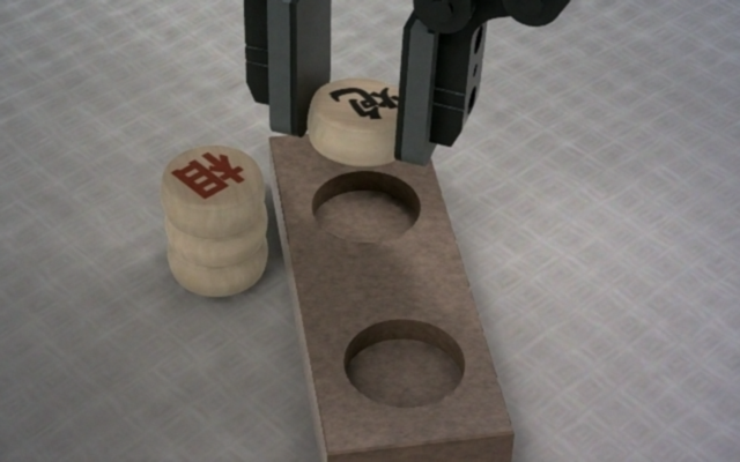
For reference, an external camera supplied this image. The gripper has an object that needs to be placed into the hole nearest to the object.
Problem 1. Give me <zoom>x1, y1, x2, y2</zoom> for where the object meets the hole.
<zoom>170, 50, 500, 380</zoom>
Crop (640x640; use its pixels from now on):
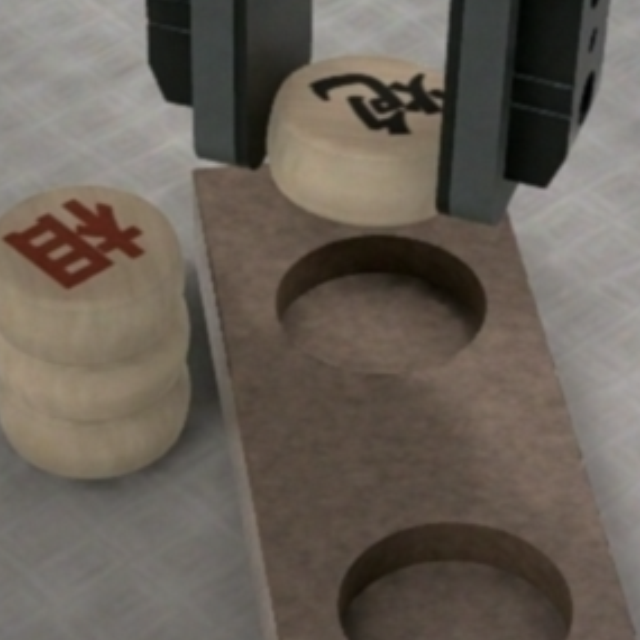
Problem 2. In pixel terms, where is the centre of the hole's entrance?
[381, 302]
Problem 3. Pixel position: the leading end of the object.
[368, 178]
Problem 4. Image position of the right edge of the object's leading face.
[467, 185]
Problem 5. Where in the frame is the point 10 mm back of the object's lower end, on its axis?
[374, 105]
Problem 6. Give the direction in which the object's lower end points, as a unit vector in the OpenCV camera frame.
[-0.07, 0.82, 0.56]
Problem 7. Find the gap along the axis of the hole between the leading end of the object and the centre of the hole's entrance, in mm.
28.1 mm
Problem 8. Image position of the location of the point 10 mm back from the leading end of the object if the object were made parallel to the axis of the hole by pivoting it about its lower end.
[369, 111]
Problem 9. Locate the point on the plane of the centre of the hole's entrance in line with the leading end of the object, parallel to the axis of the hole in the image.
[365, 355]
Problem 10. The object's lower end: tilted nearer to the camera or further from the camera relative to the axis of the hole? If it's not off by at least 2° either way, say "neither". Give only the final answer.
Nearer
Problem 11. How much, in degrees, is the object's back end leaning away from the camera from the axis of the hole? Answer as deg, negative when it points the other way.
7.4
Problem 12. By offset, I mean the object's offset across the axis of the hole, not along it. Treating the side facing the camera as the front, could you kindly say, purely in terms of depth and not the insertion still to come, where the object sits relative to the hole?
In front of it
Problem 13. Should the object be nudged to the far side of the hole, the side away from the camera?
Yes
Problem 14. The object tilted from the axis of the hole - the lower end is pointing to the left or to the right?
Left
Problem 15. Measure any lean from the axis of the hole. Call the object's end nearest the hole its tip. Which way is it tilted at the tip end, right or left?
left
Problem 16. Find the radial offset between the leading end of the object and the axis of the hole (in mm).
10.3 mm
